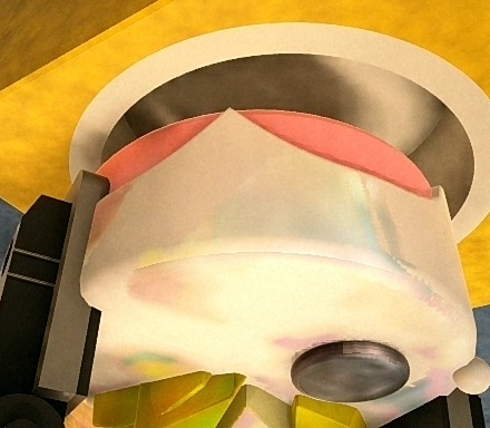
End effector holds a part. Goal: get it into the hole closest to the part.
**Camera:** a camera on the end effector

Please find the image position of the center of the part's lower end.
[254, 232]
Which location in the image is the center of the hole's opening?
[281, 192]
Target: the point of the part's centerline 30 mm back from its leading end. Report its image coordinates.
[256, 378]
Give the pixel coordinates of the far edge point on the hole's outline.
[278, 282]
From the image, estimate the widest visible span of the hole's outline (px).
374 px
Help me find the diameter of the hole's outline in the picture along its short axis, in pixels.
228 px
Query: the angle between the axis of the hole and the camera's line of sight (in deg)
53°
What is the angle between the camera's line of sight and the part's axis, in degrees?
54°
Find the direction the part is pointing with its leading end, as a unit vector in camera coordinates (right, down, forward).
[0.03, -0.79, 0.61]
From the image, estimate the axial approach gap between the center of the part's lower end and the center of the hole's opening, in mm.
8.4 mm
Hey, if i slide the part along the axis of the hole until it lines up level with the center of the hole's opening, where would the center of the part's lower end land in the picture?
[255, 197]
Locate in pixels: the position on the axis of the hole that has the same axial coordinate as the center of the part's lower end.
[281, 228]
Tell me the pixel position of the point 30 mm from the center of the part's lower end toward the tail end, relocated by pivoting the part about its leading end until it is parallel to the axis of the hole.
[251, 381]
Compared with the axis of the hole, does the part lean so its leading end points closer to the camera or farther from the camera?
farther
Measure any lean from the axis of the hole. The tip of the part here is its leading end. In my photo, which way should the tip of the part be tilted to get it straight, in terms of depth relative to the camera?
Toward the camera
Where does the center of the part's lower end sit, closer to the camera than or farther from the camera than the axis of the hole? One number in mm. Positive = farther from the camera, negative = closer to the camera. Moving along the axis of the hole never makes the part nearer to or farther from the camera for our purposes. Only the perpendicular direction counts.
1.6
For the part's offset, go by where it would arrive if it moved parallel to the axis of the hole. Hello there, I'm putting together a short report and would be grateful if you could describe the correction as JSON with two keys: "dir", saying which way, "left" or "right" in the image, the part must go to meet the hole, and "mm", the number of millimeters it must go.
{"dir": "right", "mm": 5.2}
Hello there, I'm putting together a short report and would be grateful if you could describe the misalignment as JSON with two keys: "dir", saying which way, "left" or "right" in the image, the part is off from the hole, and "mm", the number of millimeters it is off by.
{"dir": "left", "mm": 5.2}
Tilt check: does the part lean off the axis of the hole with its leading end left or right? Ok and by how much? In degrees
left, 2°
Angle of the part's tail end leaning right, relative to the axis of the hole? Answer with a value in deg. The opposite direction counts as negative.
2
